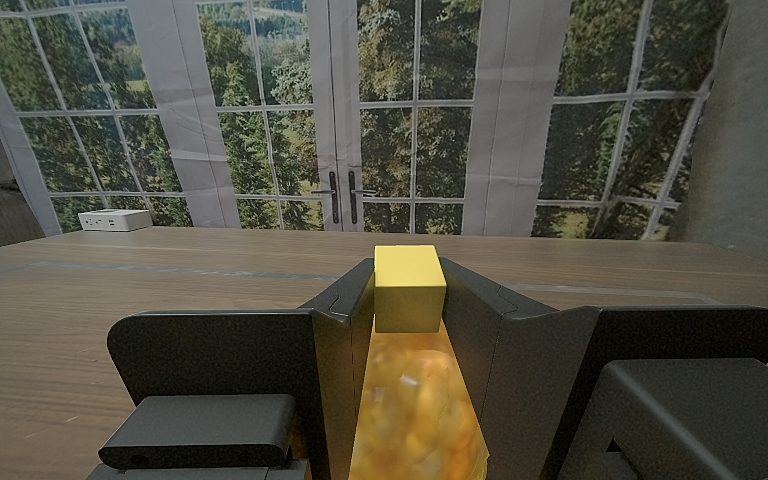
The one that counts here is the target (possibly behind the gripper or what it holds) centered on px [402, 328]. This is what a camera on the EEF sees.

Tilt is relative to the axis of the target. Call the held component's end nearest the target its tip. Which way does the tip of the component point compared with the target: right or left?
Left
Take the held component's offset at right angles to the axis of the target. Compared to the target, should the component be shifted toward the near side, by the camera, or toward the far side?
Toward the near side, 5.8 mm.
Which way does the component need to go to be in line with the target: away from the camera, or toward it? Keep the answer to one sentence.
It needs to go toward the camera.
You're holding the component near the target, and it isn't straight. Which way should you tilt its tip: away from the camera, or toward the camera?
toward
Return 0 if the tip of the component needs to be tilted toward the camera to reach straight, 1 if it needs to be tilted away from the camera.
0
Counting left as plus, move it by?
0.7 mm
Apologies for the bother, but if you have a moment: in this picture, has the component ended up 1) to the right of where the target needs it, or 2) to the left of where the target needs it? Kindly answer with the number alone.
1
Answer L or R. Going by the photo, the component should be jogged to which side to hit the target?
L
